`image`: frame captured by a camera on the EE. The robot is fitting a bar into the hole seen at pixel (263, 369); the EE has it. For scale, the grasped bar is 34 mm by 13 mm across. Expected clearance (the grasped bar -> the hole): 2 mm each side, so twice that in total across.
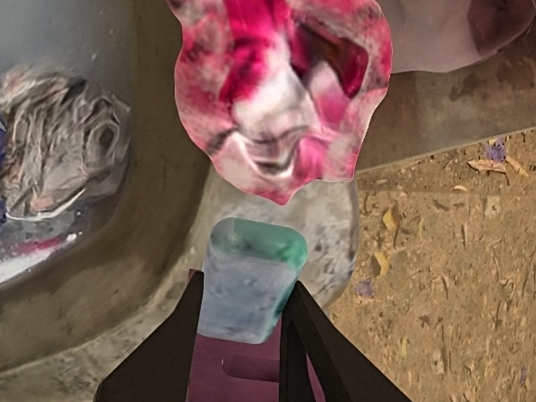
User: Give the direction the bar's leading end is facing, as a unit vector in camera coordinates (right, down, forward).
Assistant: [-0.21, 0.69, 0.69]
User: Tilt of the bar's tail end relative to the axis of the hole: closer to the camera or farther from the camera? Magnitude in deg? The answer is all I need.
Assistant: 23 deg closer
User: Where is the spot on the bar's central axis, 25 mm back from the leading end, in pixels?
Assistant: [241, 297]
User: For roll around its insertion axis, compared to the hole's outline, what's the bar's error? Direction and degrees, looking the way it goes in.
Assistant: Clockwise 3°
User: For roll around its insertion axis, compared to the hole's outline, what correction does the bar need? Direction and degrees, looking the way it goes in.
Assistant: Counterclockwise 3°
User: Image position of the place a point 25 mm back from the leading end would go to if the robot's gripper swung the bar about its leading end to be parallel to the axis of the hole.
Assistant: [242, 281]
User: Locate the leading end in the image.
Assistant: [229, 332]
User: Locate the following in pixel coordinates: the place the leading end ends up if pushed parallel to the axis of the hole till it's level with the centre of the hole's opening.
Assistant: [222, 357]
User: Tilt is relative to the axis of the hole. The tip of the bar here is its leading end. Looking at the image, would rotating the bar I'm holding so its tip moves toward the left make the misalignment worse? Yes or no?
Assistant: Yes
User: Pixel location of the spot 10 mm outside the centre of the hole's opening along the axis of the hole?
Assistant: [269, 351]
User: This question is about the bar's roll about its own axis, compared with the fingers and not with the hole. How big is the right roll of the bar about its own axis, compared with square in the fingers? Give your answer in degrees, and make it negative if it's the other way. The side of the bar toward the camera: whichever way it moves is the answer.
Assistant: -1
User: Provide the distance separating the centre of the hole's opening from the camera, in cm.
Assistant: 20.7 cm
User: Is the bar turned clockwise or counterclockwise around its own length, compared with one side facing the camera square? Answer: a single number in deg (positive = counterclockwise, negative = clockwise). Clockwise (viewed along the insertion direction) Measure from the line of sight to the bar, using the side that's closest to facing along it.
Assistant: 12
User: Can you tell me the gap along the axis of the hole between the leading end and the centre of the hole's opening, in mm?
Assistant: 14
